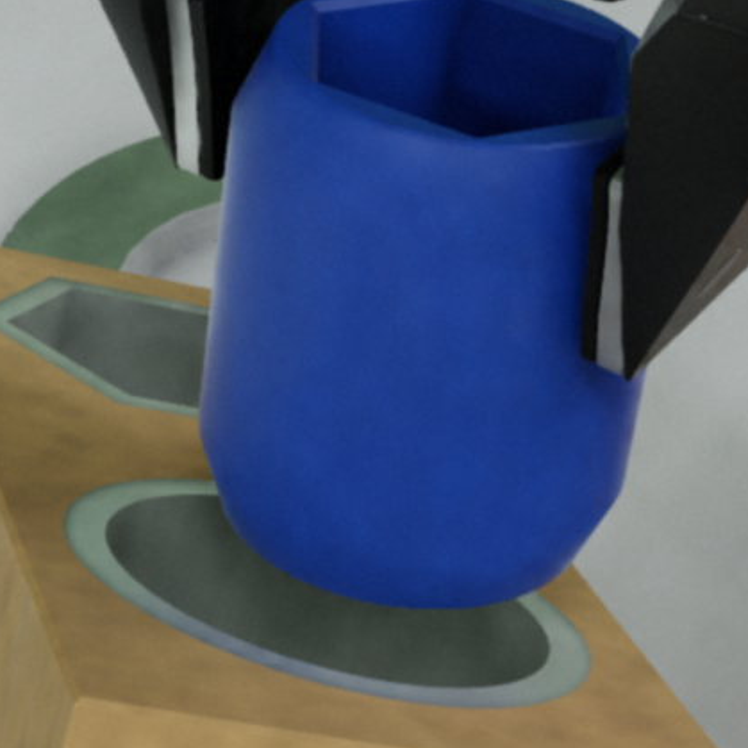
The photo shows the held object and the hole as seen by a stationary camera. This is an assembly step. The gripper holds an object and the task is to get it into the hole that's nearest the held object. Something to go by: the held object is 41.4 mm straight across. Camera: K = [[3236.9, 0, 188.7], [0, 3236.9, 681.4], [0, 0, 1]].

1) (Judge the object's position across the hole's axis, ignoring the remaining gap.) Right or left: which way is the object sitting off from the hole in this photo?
right

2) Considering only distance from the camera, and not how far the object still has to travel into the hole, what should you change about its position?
Move it closer to the camera

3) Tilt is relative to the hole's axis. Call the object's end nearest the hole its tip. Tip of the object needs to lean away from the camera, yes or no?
No

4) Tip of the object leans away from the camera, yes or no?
Yes

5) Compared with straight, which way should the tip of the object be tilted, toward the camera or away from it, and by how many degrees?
Toward the camera, 15°

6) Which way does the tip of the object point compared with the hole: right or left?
Right

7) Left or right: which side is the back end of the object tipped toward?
Left
